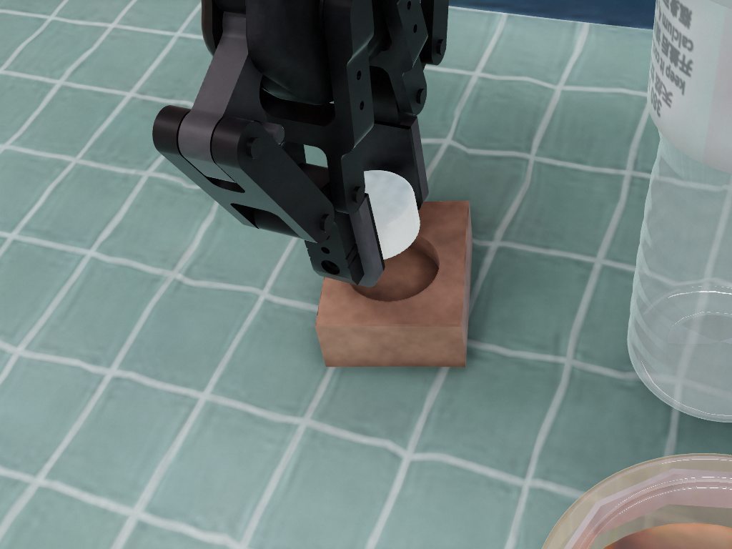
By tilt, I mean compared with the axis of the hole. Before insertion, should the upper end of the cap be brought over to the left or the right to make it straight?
right

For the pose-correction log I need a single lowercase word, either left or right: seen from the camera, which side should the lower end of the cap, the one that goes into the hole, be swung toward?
left

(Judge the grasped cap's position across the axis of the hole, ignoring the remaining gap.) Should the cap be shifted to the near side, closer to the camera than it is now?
Yes

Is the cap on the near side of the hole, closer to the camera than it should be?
No

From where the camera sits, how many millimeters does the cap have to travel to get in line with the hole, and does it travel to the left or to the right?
3.7 mm, to the right

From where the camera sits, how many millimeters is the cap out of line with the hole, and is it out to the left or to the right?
3.7 mm, to the left

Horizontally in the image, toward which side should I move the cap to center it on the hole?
The right.
